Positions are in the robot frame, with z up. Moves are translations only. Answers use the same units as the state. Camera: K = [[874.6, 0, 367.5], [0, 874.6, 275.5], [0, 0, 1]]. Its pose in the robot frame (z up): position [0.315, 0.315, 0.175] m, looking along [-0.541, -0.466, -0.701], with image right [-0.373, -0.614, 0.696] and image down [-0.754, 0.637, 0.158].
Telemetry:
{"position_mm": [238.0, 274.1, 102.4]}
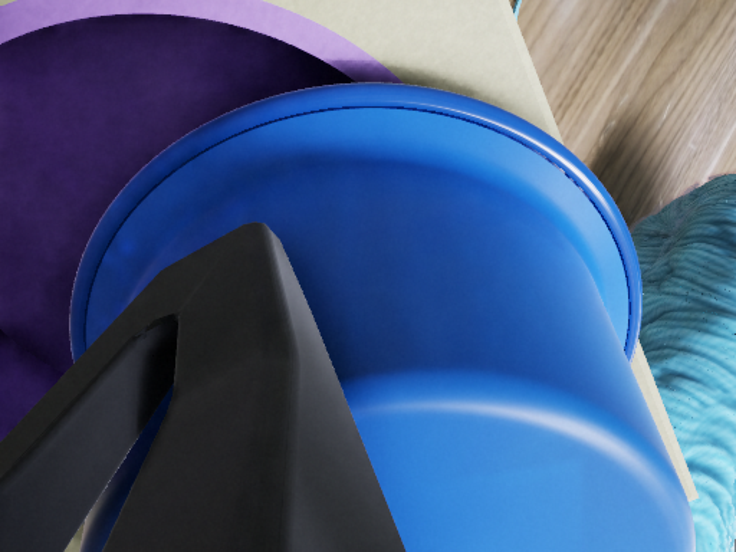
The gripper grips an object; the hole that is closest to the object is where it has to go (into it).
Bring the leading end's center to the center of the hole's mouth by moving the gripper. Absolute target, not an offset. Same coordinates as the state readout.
[254.1, 287.6, 84.8]

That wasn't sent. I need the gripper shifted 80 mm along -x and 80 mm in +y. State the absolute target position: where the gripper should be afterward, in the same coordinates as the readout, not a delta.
[158.0, 354.1, 102.4]
